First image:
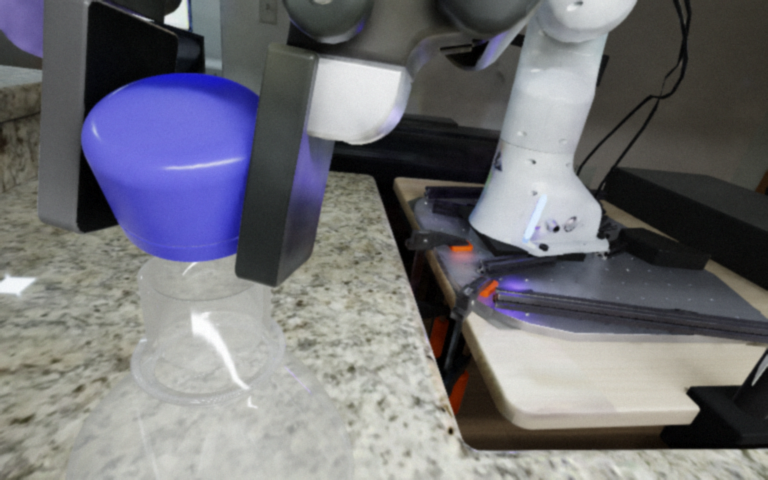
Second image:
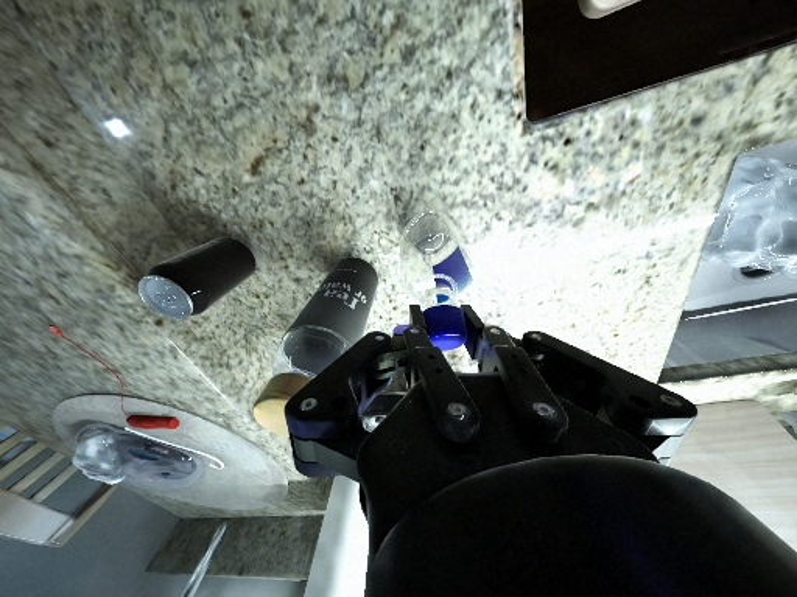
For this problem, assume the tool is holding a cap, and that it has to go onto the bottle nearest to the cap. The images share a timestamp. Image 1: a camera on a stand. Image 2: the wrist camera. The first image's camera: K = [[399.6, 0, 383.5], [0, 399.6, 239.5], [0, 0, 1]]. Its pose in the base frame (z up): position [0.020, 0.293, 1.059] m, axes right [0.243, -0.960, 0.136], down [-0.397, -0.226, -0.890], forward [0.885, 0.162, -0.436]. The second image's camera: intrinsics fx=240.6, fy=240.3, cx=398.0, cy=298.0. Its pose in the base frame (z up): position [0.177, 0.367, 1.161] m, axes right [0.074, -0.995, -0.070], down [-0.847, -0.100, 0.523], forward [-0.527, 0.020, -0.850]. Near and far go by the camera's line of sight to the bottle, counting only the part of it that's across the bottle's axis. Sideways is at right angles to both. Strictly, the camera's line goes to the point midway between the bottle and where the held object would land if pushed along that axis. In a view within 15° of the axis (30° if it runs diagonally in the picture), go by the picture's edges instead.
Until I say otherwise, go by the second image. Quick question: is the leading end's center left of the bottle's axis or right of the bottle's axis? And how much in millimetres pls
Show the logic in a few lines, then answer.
Leading end at (440, 316), bottle at (439, 306)
Gap along the axis ≈ 14.5 mm
Pushed straight on, it lands at (439, 304)
Its miss has a component of 0.1 px left
Scale that way ≈ 1.39 px/mm
Offset = 0.1 / 1.39 = 0.1 mm
So: 0.1 mm left
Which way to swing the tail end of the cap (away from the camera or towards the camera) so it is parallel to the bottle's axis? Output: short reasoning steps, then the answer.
If it were straight, the cap would be seen about 36° from end-on
It's seen about 60° from end-on
Its tail end leans 60 - 36 = 24° away from the camera, so its leading end points towards the camera
So: towards
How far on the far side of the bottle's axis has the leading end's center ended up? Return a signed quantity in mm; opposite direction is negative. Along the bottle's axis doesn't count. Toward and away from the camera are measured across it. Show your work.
The second image: leading end at (440, 316), bottle at (439, 306)
The first image: leading end at (206, 201), bottle at (208, 269)
Let g be the gap along the axis, d the offset away from the second image's camera, and s the offset to the right in the second image
s ≈ -0.1 mm
In the second image it looks 6.6 mm out along the axis: 0.56 g + 0.83 d = 6.6
In the first image it looks 13.3 mm out along the axis: 0.86 g - 0.48 d - 0.19 s = 13.3
Solving: g = 14.4 mm, d = -1.8 mm
So: -1.8
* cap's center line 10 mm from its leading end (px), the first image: (194, 161)
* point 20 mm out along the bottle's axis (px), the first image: (202, 176)
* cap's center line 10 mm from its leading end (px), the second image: (442, 329)
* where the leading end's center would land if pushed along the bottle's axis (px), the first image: (210, 265)
